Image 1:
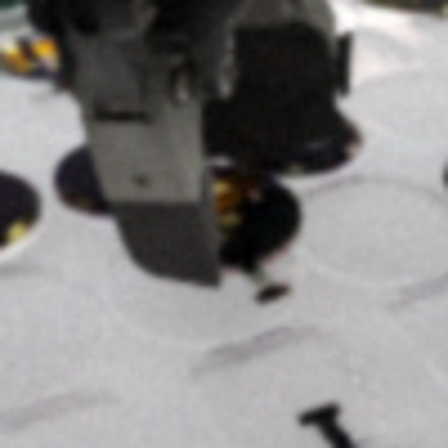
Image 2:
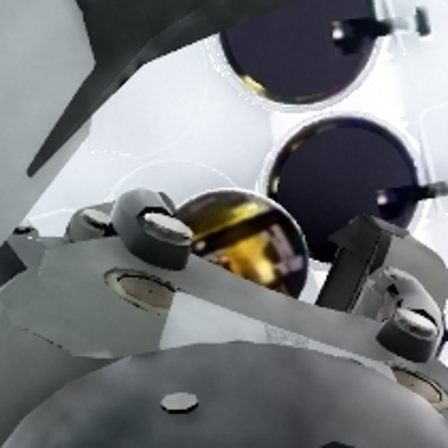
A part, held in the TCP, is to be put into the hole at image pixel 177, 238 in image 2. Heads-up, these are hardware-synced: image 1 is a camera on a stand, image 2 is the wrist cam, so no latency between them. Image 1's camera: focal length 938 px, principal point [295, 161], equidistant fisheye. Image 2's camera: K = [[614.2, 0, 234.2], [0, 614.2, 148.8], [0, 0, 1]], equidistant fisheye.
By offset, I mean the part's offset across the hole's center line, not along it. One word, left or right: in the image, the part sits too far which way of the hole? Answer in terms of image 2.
right

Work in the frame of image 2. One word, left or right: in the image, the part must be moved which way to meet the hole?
left
